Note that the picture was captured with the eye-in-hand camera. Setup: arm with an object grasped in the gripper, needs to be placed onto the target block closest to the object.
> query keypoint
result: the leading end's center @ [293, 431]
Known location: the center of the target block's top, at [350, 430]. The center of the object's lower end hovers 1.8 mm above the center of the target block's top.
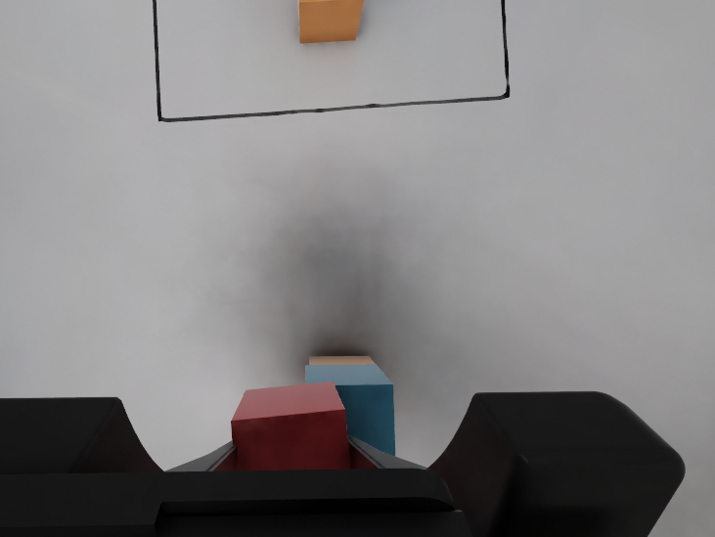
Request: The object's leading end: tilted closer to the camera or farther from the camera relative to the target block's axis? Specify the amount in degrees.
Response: 1.8 degrees farther

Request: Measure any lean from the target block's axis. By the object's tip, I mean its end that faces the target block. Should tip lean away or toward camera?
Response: toward

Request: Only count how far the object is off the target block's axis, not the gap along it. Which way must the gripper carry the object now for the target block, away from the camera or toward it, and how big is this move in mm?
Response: Away from the camera, 3.1 mm.

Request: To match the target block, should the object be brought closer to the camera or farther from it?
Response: Farther

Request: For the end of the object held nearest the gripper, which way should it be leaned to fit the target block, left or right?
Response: left

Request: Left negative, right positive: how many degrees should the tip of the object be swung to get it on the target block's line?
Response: 1.9°

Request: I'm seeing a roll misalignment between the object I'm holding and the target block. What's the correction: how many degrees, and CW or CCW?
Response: 4.5° CW

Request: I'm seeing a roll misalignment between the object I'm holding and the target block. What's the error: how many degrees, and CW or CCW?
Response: 4.5° CCW

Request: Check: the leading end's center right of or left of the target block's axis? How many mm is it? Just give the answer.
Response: 25.6 mm left

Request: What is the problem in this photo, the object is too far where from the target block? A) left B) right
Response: A

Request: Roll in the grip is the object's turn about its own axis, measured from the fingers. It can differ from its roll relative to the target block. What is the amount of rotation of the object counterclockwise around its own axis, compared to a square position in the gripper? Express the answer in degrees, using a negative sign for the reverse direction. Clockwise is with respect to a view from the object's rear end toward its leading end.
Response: +5.0

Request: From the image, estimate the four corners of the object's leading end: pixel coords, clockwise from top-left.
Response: [245, 389], [332, 381], [342, 473], [252, 482]

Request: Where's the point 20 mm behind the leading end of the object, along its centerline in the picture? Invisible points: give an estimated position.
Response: [293, 450]

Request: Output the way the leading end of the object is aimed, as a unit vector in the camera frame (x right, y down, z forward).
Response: [-0.02, 0.10, 0.99]

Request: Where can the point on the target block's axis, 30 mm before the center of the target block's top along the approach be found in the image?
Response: [360, 463]

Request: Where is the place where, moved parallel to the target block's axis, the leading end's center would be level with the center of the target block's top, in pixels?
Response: [293, 429]

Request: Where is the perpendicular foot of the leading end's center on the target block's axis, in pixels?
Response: [351, 431]

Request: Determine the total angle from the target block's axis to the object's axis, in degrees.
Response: 2.6
